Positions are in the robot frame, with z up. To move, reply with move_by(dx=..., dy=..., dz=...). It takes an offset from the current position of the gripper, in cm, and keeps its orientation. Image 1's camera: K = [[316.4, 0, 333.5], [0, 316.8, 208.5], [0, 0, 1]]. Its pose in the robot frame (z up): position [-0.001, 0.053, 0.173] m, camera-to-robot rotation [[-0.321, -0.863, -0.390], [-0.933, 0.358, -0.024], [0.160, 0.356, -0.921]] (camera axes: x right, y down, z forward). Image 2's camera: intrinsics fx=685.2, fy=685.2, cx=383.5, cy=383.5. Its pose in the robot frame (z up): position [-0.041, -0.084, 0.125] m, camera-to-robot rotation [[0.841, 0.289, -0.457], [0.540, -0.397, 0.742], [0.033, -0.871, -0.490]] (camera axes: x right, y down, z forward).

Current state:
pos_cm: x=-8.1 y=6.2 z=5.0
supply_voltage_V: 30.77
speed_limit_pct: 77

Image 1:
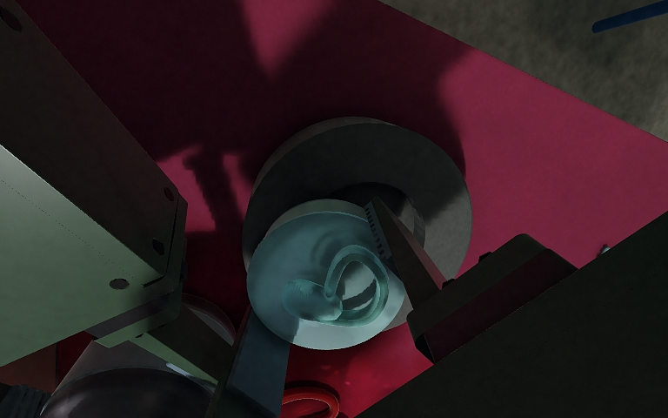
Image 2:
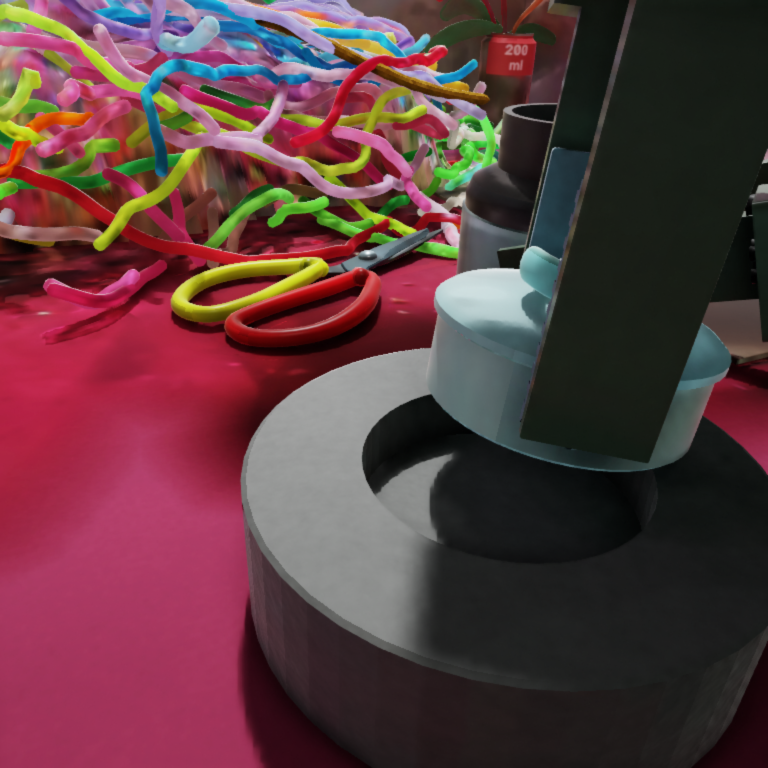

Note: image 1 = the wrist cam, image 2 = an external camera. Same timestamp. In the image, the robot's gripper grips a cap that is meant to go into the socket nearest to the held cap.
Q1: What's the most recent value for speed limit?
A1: 77%

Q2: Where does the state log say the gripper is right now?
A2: x=-8.1 y=6.2 z=5.0

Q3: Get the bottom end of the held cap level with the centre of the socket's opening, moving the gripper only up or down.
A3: move_by(dx=0.0, dy=0.0, dz=-0.7)
